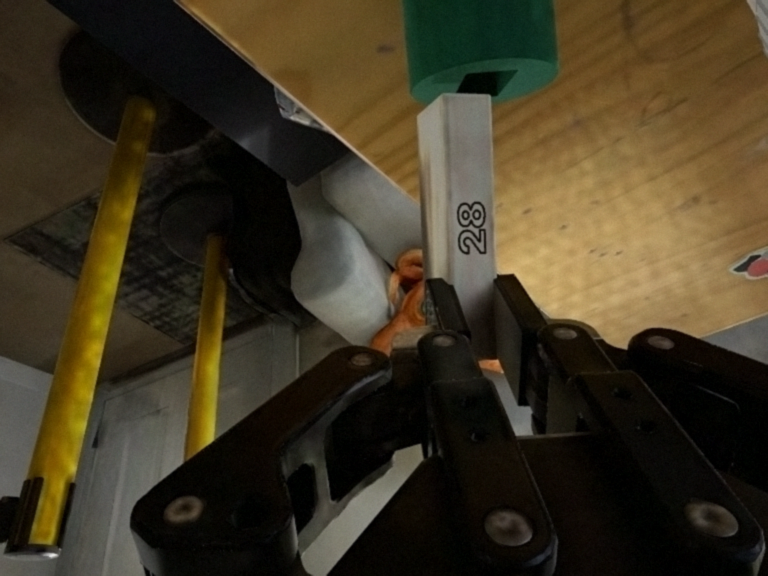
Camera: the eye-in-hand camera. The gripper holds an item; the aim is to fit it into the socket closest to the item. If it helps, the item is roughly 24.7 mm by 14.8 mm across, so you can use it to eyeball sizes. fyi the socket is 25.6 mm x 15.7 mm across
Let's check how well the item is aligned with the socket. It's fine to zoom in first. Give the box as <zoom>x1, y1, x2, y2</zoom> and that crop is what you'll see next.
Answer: <zoom>290, 0, 640, 350</zoom>
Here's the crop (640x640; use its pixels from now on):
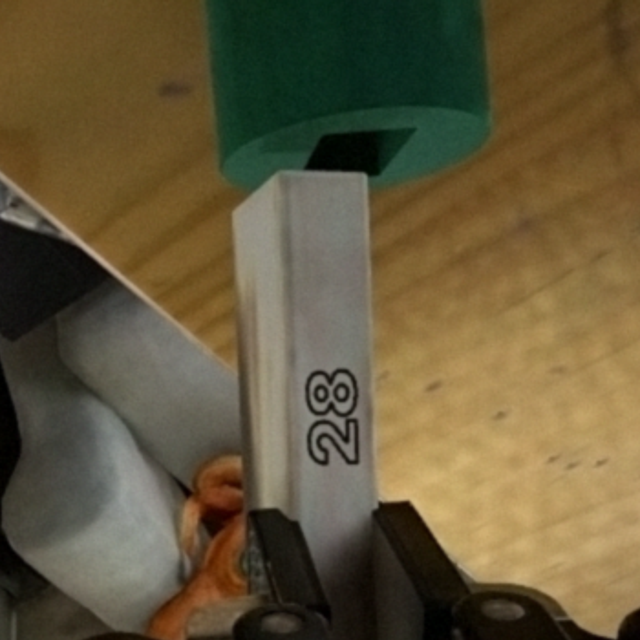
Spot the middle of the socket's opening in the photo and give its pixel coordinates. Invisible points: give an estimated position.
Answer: (353, 156)
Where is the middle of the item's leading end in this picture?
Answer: (295, 191)
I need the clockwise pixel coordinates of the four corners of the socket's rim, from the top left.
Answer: (322, 134), (418, 127), (379, 176), (295, 182)
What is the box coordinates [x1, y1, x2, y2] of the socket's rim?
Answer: [295, 127, 418, 182]
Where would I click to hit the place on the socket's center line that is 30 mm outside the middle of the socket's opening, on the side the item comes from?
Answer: (367, 329)
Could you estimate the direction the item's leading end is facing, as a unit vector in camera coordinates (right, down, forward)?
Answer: [-0.04, -1.00, -0.04]
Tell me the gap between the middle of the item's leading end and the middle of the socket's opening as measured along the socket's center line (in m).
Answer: 0.0084 m
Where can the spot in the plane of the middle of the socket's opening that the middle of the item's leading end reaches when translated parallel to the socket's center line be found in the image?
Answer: (291, 139)
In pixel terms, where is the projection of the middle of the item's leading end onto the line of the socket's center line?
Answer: (357, 205)
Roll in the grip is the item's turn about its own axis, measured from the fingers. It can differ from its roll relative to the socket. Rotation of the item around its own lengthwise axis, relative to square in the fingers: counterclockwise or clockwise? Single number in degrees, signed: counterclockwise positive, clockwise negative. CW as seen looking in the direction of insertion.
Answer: -12.5
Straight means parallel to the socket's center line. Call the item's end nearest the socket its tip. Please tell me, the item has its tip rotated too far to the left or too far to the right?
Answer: Too far to the right.
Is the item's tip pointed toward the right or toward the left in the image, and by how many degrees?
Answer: Toward the right, 2.9°
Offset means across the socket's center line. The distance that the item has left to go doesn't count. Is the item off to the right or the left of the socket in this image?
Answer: The left
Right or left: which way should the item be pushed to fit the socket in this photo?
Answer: It should be pushed to the right.
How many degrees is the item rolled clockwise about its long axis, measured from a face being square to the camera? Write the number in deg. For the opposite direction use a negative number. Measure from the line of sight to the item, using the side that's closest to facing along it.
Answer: 20.9
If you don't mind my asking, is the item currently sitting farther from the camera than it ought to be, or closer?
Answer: closer
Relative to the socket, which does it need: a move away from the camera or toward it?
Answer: away
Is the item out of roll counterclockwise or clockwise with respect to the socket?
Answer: clockwise
